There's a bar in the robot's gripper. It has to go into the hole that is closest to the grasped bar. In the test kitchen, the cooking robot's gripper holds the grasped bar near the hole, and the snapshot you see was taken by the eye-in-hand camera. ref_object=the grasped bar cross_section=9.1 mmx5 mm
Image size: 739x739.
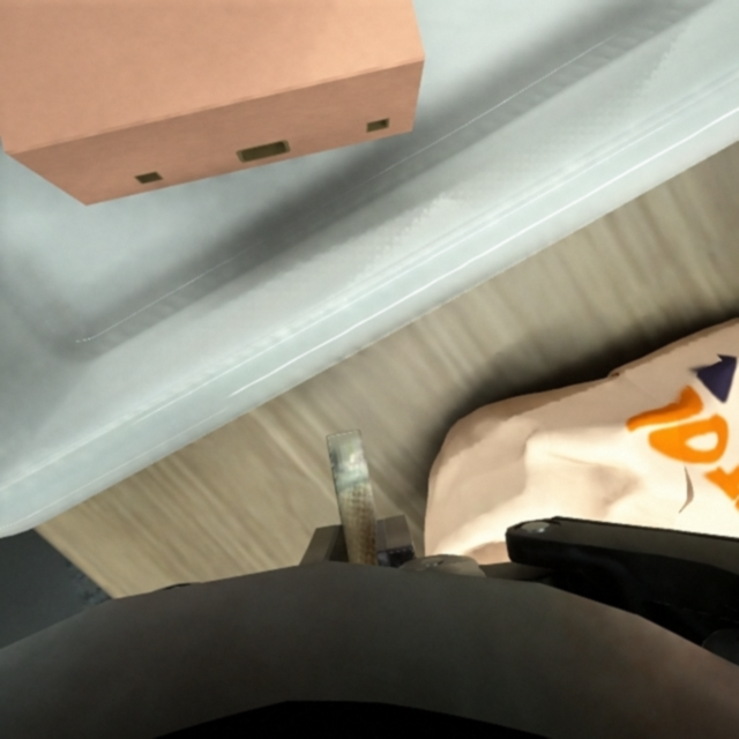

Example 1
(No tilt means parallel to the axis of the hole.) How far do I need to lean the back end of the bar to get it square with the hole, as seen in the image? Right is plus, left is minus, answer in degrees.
2.7°
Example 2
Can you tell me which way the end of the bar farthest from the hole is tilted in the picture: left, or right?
Left
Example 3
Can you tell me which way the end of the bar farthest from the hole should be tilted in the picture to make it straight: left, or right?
Right
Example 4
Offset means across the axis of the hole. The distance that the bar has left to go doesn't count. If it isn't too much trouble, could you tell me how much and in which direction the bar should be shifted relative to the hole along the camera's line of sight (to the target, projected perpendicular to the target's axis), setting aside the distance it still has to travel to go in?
2 mm toward the camera
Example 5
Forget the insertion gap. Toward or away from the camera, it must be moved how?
Toward the camera
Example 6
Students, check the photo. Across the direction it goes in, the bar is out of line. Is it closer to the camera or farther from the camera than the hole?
Farther
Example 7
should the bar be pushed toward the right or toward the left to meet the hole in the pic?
toward the left
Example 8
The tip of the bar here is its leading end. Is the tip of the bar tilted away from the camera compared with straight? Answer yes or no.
yes
